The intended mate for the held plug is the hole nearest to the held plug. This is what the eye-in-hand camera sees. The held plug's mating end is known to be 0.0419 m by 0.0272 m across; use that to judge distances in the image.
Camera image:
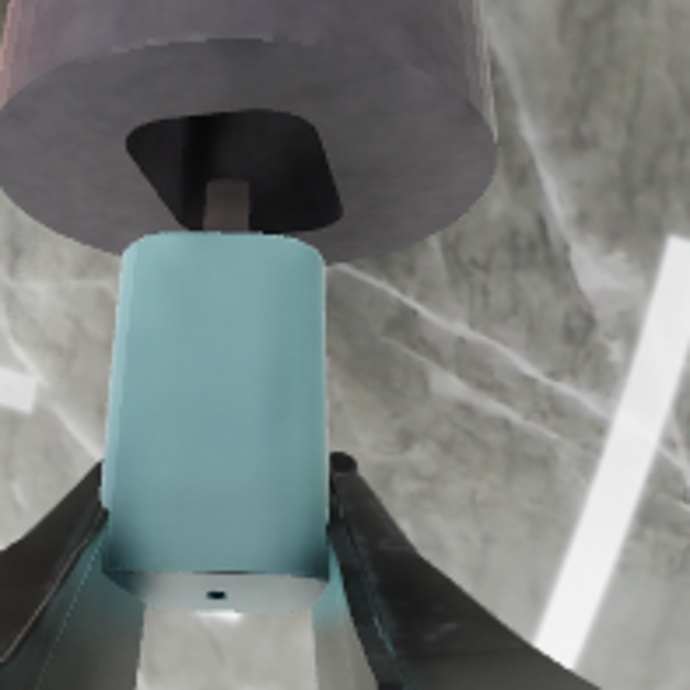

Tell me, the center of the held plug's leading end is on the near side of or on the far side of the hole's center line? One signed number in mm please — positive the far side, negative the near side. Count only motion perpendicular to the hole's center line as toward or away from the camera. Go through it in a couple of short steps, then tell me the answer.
Leading end at (229, 203), hole at (241, 181)
Gap along the axis ≈ 6.5 mm
Pushed straight in, it lands at (230, 164)
Its miss has a component of 16.5 px to the near side
Scale that way ≈ 2.86 px/mm
Offset = 16.5 / 2.86 = 5.8 mm
Answer: -5.8

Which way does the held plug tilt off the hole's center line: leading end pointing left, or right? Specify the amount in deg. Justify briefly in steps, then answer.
Leading end at (229, 203)
50 mm back along its center line: (217, 532)
If it were straight, that would be at (222, 537)
The difference has a component of 5.4 px left
At about 7.41 px/mm, that's 5.4 / 7.41 = 0.7 mm
Its rear end leans asin(0.7 / 50) = 1° that way, so its leading end points right
Answer: right, 1 degree

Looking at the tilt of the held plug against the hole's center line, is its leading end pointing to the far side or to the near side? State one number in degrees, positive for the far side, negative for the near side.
5

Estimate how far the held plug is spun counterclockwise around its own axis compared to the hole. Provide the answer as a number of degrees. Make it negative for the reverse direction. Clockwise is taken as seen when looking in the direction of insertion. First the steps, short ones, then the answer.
Across its leading end, its midline runs from (208, 202) to (250, 203)
Matched to the hole, that would run from (209, 204) to (249, 201)
So it's rolled about 13° clockwise
Answer: -13
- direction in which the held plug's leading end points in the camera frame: [0.01, -0.92, 0.39]
